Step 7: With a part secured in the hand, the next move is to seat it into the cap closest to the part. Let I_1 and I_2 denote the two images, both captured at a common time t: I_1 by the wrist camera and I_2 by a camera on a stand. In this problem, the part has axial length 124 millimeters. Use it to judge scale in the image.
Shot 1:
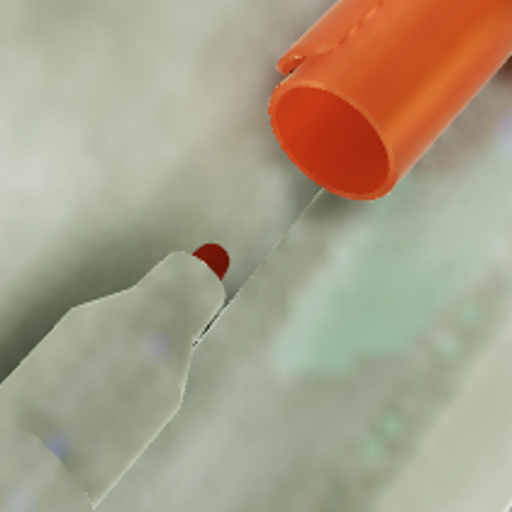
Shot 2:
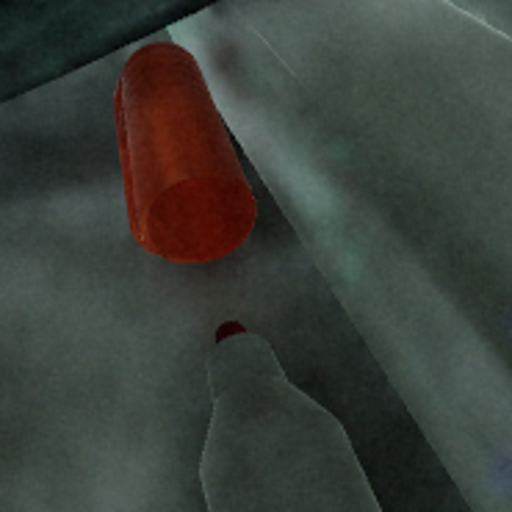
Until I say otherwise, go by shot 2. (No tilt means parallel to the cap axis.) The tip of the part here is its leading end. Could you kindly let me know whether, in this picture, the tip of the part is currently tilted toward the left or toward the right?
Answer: The tip is tilted toward the left.
